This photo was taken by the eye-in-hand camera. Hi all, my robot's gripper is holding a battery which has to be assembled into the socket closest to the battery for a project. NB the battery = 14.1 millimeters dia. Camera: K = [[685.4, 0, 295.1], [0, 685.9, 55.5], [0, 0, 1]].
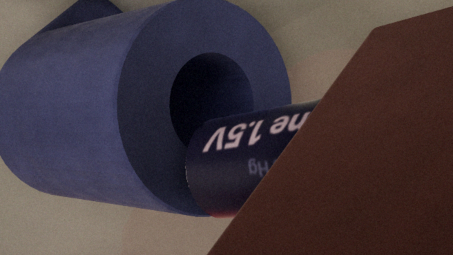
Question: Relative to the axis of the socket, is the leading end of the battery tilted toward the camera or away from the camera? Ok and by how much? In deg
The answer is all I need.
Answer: 9 degrees toward
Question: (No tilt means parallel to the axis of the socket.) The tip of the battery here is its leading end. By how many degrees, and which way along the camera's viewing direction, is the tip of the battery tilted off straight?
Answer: 9° toward the camera
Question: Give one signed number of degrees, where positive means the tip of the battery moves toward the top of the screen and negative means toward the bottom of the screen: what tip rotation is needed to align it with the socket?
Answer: 7
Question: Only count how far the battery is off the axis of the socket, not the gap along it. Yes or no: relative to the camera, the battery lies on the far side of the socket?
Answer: No
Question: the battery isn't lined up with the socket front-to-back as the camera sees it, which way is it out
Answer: forward, toward the camera
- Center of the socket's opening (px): [213, 104]
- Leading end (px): [218, 168]
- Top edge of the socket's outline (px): [214, 52]
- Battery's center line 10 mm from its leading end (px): [273, 161]
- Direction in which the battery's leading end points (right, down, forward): [-0.80, 0.19, 0.57]
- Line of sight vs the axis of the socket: 37 degrees
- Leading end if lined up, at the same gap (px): [245, 103]
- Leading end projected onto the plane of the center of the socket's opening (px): [186, 166]
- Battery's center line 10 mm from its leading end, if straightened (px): [264, 171]
